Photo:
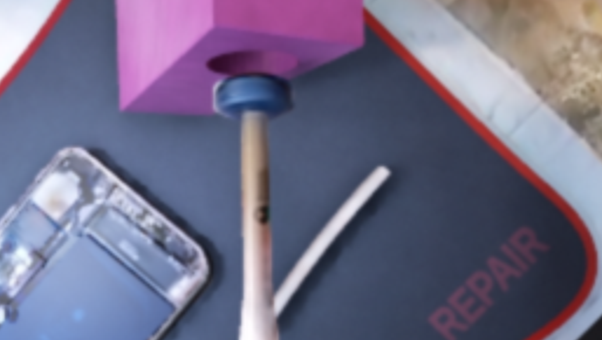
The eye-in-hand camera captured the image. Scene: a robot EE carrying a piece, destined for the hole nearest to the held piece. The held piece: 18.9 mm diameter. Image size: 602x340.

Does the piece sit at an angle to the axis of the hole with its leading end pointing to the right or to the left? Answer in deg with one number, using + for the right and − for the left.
1
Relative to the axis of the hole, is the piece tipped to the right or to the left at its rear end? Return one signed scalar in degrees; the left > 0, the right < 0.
1
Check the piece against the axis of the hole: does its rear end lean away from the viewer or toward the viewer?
Toward
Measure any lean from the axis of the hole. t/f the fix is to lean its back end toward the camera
false
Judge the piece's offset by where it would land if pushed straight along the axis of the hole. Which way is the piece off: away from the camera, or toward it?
toward
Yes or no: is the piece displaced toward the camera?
Yes
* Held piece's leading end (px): (253, 80)
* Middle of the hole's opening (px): (252, 64)
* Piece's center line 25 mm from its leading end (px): (255, 187)
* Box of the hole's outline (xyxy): [205, 50, 298, 76]
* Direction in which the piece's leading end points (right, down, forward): [-0.01, -0.99, 0.11]
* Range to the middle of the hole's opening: 11.6 cm
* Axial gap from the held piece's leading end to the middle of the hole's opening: 0.005 m
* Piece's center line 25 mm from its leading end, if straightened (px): (257, 188)
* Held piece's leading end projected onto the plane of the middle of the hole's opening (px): (253, 60)
